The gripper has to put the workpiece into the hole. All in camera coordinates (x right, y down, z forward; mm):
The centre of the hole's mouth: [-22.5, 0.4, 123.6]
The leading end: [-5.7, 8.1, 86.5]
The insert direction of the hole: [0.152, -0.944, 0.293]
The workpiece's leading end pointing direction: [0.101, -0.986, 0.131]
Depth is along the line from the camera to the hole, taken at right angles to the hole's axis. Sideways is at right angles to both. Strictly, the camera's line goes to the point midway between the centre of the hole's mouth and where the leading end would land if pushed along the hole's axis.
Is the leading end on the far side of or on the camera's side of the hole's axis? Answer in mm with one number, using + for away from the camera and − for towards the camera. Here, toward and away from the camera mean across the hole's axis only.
-36.0

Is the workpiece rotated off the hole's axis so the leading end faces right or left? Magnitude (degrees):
left, 4 degrees

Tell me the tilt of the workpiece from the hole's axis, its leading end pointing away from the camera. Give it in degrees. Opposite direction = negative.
-9

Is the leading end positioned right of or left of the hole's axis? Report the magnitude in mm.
right, 13.4 mm
